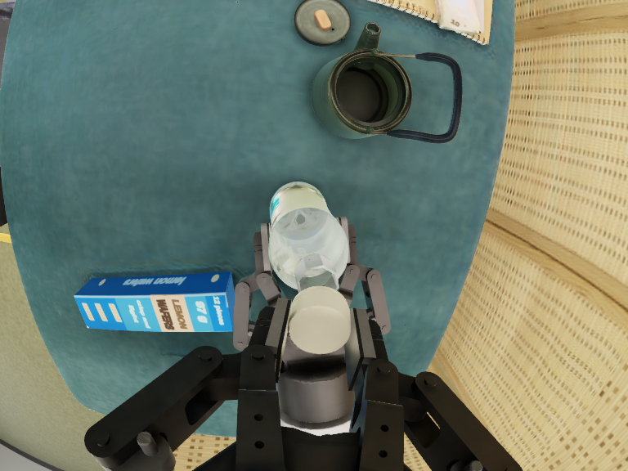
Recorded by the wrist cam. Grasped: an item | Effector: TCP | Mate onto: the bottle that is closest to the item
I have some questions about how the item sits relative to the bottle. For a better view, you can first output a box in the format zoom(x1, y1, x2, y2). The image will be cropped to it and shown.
zoom(260, 230, 360, 330)
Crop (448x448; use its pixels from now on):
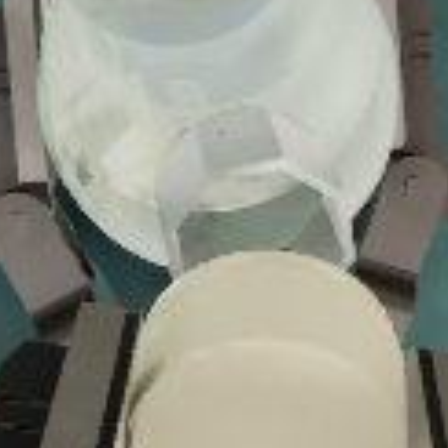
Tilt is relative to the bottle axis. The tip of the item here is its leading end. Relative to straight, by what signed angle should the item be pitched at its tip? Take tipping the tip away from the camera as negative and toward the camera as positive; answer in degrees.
+3°
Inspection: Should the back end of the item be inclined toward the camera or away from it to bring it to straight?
The back end should be inclined 3° away from the camera.
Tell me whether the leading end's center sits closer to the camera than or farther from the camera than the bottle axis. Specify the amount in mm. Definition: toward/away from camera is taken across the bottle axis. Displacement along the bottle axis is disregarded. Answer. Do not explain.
Farther, 3 mm
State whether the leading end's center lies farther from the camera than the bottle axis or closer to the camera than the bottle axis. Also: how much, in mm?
Farther, 3 mm
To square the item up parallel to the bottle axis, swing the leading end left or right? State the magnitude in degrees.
Left, 9 deg
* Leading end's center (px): (268,357)
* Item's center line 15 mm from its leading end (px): (265,436)
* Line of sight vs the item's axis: 35 deg
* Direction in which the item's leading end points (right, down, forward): [0.04, -0.35, 0.94]
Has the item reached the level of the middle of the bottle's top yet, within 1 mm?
No
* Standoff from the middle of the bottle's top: 19 mm
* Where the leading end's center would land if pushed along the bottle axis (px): (246,272)
